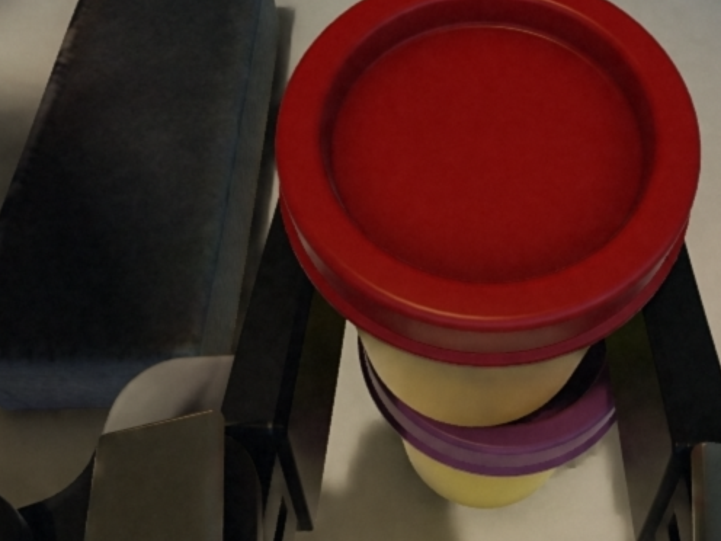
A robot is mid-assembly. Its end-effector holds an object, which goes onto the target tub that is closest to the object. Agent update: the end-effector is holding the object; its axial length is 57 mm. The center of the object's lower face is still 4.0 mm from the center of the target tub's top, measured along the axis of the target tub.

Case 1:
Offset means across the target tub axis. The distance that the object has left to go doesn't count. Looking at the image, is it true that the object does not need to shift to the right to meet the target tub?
No

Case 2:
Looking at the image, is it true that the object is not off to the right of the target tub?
Yes

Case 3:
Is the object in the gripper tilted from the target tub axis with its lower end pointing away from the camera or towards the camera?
away

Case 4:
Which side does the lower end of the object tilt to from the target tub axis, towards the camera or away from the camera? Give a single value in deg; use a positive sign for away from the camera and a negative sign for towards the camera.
+7

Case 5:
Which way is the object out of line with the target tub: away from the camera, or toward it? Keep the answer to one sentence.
It is out of line toward the camera.

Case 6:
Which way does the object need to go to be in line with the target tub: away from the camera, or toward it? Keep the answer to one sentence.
It needs to go away from the camera.
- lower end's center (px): [473, 312]
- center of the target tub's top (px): [501, 310]
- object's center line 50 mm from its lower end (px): [485, 156]
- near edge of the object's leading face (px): [458, 427]
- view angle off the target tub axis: 27 deg
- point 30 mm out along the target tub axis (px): [516, 210]
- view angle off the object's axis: 19 deg
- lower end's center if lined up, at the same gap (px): [503, 299]
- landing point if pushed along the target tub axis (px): [472, 323]
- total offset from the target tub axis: 5.4 mm
